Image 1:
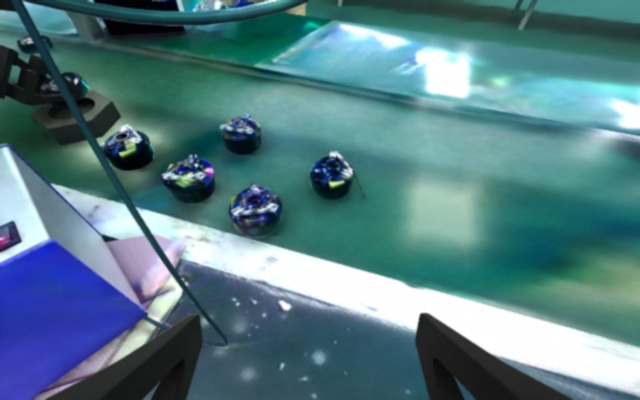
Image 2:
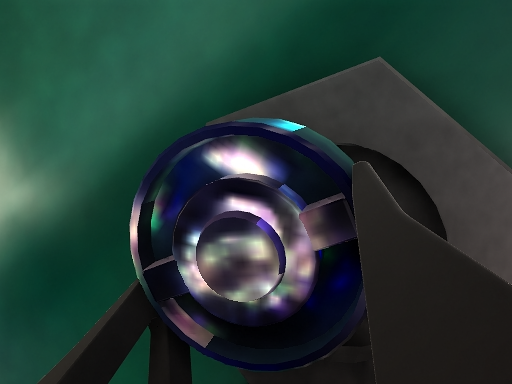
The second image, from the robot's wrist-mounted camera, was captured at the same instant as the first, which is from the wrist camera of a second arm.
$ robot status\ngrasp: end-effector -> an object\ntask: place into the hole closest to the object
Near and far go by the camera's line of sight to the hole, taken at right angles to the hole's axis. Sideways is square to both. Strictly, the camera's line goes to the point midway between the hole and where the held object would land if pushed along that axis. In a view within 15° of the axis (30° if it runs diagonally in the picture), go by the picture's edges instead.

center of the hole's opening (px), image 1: [72, 107]
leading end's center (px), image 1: [69, 94]
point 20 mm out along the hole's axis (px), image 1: [64, 97]
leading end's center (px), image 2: [264, 232]
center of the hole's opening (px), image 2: [328, 252]
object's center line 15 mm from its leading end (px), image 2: [247, 249]
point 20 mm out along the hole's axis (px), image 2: [310, 265]
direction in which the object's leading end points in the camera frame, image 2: [0.31, -0.21, 0.93]
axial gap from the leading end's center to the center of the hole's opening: 1.62 cm
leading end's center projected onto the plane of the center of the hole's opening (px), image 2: [283, 226]
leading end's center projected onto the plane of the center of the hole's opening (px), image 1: [75, 102]
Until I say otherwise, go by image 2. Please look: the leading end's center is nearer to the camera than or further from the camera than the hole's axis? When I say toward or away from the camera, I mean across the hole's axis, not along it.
further
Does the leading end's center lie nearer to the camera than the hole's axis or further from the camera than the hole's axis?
further
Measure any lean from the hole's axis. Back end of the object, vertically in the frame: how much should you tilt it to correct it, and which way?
11.3°, up
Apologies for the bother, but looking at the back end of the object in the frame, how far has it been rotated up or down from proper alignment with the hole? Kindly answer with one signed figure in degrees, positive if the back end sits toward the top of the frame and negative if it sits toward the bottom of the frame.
-11.3°
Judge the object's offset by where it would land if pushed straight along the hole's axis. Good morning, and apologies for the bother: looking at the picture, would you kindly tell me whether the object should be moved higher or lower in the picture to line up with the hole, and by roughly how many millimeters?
Lower, by 13.5 mm
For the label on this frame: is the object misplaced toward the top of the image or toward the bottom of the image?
Top
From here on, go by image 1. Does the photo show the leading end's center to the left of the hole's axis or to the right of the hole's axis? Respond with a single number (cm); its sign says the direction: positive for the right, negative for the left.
0.85
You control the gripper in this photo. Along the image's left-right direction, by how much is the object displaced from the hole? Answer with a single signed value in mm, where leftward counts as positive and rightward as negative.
-8.5 mm
